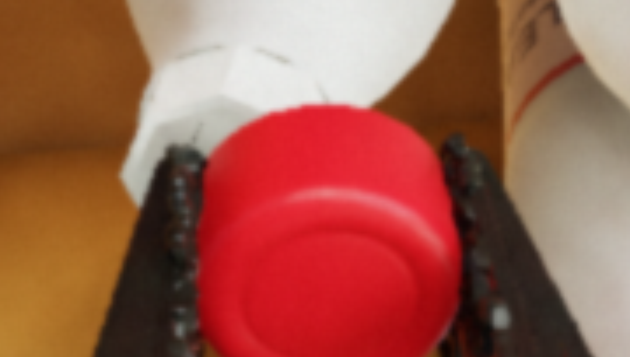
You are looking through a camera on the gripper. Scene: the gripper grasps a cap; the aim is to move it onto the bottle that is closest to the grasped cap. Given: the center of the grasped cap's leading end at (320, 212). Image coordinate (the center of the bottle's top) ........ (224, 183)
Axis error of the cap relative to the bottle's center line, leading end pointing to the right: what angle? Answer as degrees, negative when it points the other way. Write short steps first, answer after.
Leading end at (320, 212)
10 mm back along its center line: (326, 272)
If it were straight, that would be at (309, 271)
The difference has a component of 16.0 px to the right
At about 9.54 px/mm, that's 16.0 / 9.54 = 1.7 mm
Its back end leans asin(1.7 / 10) = 10° that way, so its leading end points to the left
So: -10
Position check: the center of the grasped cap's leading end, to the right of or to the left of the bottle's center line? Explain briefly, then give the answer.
Leading end at (320, 212), bottle at (224, 183)
Gap along the axis ≈ 3.1 mm
Pushed straight on, it lands at (322, 195)
Its miss has a component of 98.8 px to the right
Scale that way ≈ 8.81 px/mm
Offset = 98.8 / 8.81 = 11.2 mm
So: right
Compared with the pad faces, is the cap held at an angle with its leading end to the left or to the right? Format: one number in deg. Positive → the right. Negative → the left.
0
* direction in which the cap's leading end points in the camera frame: [-0.07, -0.54, 0.84]
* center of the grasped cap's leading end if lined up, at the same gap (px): (219, 199)
